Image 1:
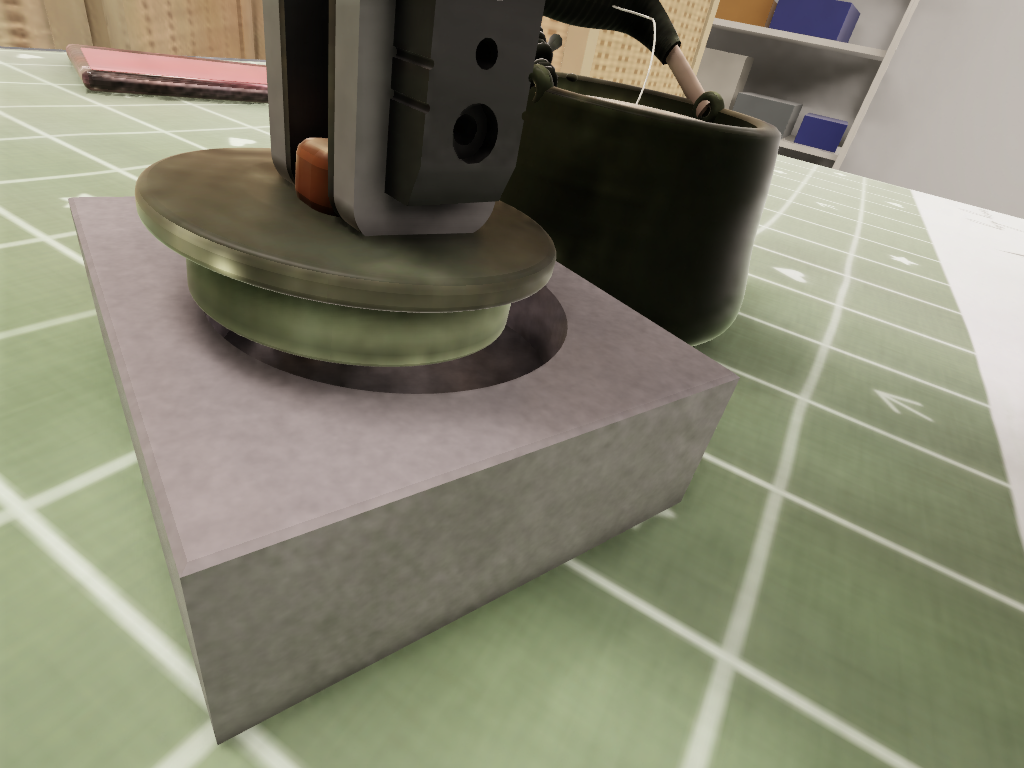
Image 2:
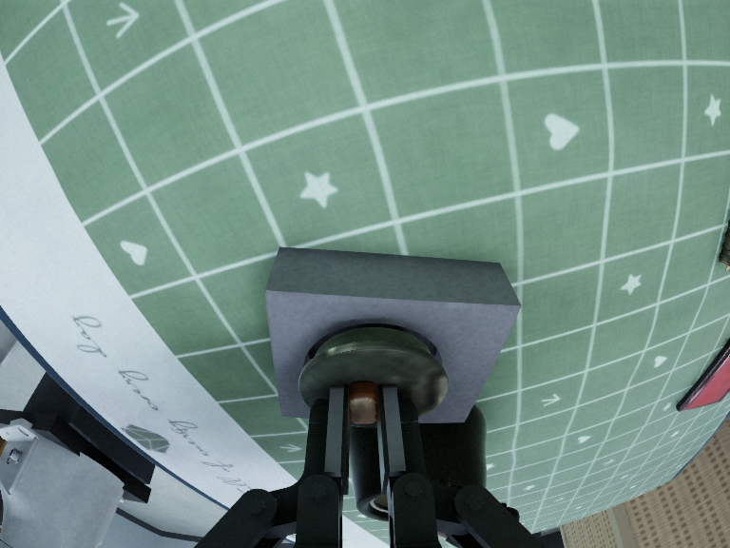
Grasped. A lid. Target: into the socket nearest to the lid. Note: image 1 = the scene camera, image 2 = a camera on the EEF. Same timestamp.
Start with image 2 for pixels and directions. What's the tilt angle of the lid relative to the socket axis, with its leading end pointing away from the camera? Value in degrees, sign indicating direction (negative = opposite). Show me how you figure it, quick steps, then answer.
Leading end at [373, 365]
20 mm back along its center line: [374, 407]
If it were straight, that would be at [374, 405]
The difference has a component of 1.9 px further from the camera
At about 1.42 px/mm, that's 1.9 / 1.42 = 1.3 mm
Its tail end leans asin(1.3 / 20) = 4° that way, so its leading end points nearer to the camera
Answer: -4
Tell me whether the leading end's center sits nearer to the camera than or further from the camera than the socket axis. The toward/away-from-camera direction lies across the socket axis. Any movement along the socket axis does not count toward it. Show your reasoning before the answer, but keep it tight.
Image 2: leading end at [373, 365], socket at [373, 373]
Image 1: leading end at [360, 289], socket at [397, 292]
Let g be the gap along the axis, d the offset away from image 2's camera, and s the offset to the right in image 2
s ≈ 0.1 mm
In image 2 it looks -3.2 mm out along the axis: 0.78 g + 0.62 d = -3.2
In image 1 it looks -6.1 mm across the axis (right is positive): 0.82 d - 0.58 s = -6.1
Solving: g = 1.8 mm, d = -7.4 mm
Answer: Nearer
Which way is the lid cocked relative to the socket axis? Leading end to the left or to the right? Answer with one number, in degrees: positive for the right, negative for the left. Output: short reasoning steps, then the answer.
Leading end at [373, 365]
20 mm back along its center line: [374, 407]
If it were straight, that would be at [374, 405]
The difference has a component of 0.2 px to the left
At about 2.63 px/mm, that's 0.2 / 2.63 = 0.1 mm
Its tail end leans asin(0.1 / 20) = 0° that way
Answer: 0
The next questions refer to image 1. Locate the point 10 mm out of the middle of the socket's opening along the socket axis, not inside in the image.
[401, 237]
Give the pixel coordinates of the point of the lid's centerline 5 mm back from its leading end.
[362, 260]
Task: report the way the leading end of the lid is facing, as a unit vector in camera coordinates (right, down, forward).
[-0.23, 0.84, 0.50]
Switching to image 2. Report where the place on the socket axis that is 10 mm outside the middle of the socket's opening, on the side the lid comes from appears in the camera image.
[373, 392]
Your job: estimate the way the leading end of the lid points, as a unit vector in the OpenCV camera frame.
[0.00, -0.64, 0.77]
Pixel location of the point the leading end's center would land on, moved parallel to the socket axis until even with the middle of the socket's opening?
[373, 362]
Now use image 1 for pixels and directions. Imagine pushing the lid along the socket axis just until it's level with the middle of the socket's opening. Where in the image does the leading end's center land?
[359, 299]
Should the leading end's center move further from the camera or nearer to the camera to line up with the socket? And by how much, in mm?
3.9 mm further
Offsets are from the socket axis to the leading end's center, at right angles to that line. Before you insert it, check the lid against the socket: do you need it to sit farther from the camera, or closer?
Farther
